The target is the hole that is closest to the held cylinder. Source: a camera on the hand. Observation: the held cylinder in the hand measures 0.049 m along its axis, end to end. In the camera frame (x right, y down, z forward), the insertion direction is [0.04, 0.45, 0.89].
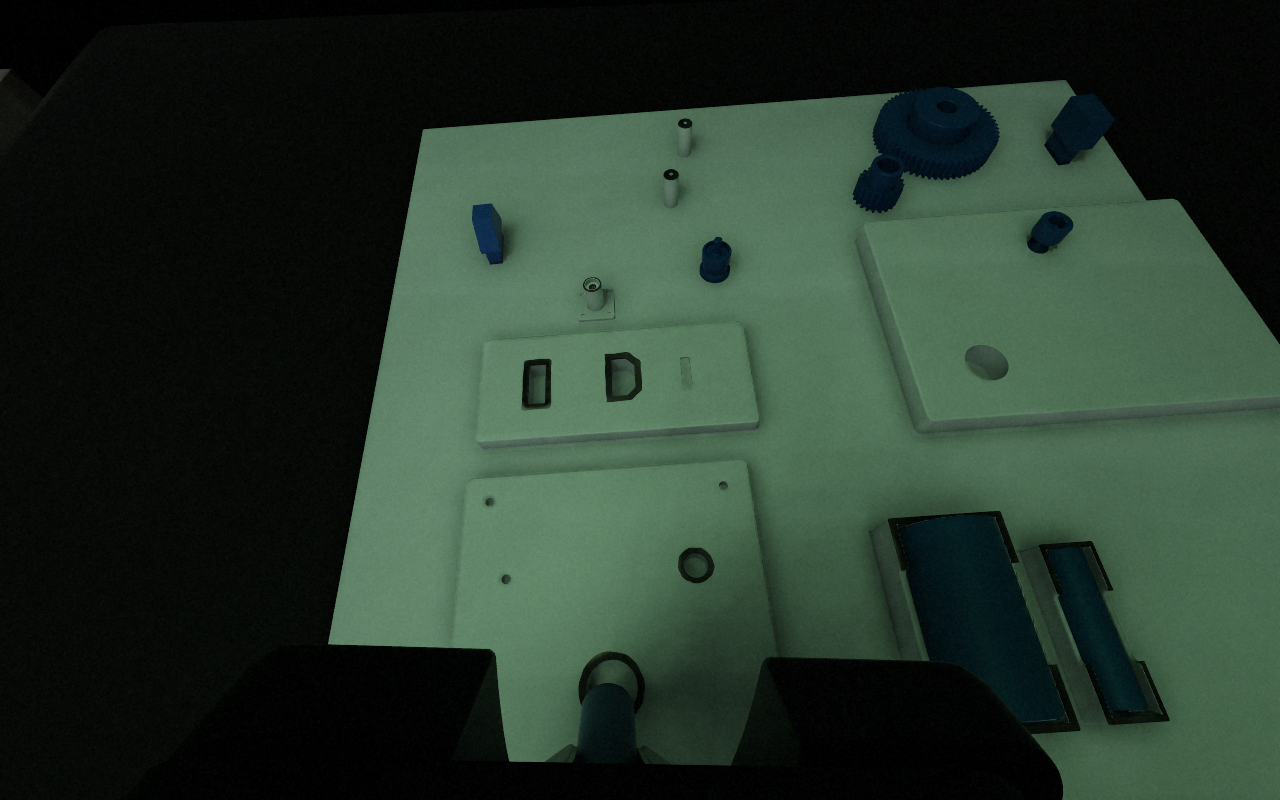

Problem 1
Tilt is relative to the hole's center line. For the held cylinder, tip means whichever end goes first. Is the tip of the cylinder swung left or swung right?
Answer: It's swung left.
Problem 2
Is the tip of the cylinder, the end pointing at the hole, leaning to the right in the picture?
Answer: No
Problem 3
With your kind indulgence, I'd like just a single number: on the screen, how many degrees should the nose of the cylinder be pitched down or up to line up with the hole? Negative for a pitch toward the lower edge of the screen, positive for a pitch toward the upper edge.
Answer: -23.0°
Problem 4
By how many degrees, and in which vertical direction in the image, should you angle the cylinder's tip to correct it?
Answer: 23.0° down
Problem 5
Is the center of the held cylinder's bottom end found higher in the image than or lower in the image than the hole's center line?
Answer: lower
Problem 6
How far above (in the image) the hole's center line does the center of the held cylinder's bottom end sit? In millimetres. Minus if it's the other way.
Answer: -5
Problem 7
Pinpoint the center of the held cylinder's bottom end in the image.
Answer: (607, 709)
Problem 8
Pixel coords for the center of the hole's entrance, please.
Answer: (611, 688)
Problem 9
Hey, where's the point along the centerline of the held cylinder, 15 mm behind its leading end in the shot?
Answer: (607, 736)
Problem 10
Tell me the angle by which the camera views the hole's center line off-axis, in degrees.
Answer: 5.1
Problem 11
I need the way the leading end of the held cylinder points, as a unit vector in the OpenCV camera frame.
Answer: [-0.05, 0.07, 1.00]
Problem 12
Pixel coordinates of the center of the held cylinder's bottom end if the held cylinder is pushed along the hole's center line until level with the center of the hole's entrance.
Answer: (611, 707)
